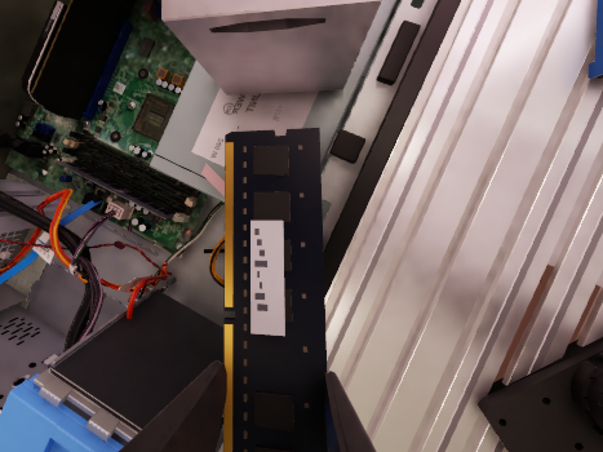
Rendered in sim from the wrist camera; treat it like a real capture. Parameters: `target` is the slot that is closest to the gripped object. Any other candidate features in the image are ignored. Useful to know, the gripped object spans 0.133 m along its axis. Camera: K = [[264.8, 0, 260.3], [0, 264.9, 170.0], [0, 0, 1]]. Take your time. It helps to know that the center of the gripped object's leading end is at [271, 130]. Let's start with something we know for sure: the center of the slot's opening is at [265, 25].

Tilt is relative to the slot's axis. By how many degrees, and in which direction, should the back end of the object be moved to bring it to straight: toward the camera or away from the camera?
2.9°, away from the camera

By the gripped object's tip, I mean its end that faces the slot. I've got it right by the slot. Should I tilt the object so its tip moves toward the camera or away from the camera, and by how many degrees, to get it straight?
Tip toward the camera, 2.9°

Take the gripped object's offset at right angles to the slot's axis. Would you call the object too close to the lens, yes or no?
No

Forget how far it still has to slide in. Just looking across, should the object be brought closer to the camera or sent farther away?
closer

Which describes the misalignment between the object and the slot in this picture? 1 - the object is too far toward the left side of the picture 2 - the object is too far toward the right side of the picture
2

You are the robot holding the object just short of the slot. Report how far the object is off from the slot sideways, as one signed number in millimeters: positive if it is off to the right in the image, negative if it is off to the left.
+2 mm

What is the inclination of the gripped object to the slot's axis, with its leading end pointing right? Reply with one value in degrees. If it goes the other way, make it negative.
-0.9

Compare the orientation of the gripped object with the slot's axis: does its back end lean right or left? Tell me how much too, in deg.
Right, 0.9 deg

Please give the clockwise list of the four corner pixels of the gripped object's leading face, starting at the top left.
[225, 132], [319, 127], [319, 128], [226, 133]

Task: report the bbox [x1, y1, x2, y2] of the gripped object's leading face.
[225, 127, 319, 133]

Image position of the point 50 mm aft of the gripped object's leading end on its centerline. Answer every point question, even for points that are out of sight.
[273, 294]

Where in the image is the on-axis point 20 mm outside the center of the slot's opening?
[265, 99]

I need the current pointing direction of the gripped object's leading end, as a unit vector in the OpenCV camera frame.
[-0.01, -0.99, 0.10]

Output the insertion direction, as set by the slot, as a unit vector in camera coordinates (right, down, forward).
[0.01, -1.00, 0.05]

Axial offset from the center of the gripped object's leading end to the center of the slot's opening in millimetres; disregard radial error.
25 mm

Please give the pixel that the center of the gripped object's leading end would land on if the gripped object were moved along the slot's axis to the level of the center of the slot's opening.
[271, 52]

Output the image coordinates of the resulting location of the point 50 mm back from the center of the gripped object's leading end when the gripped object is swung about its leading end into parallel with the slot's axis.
[270, 291]
